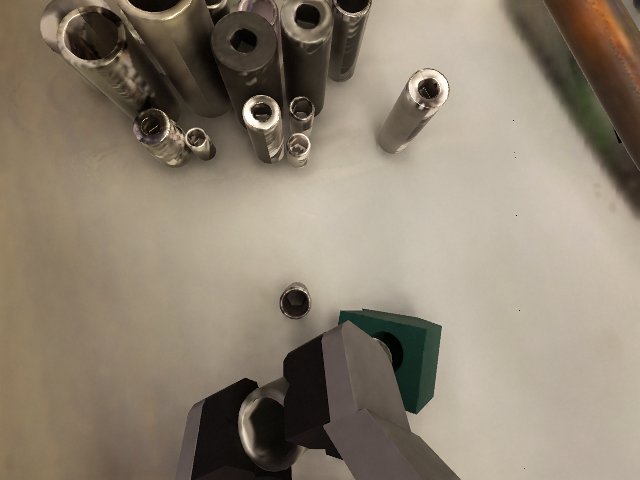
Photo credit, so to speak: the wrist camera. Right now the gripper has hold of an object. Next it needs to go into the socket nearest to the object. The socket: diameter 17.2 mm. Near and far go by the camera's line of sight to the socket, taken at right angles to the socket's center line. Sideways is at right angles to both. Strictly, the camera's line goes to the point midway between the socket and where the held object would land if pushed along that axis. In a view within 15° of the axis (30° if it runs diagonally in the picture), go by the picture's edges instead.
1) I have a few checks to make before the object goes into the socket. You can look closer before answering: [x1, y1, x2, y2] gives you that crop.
[320, 290, 430, 400]
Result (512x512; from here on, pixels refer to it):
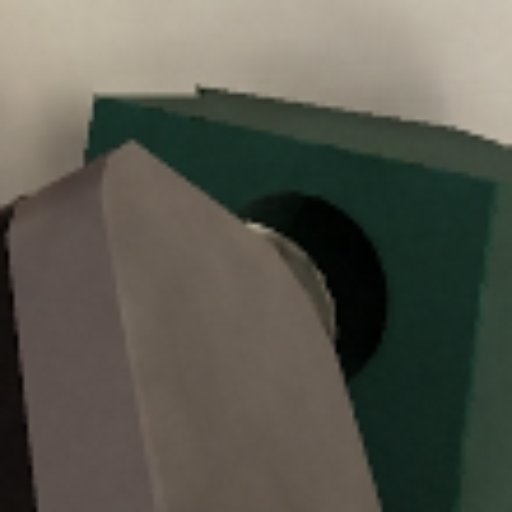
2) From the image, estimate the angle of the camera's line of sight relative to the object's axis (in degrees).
22 degrees
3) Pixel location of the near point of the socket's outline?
(382, 262)
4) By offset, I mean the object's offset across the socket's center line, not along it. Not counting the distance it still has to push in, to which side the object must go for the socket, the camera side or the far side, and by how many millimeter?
To the far side, 4.4 mm.
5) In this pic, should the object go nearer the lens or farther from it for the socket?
Farther
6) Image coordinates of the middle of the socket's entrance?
(294, 291)
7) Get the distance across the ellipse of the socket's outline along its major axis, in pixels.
205 px
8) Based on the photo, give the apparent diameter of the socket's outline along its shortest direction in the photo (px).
179 px
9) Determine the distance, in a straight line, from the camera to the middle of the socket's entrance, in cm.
15.1 cm
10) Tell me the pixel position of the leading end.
(245, 318)
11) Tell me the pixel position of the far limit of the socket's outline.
(209, 319)
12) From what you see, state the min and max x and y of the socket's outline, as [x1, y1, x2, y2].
[205, 192, 388, 393]
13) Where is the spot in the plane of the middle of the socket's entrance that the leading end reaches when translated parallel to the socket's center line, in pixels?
(341, 286)
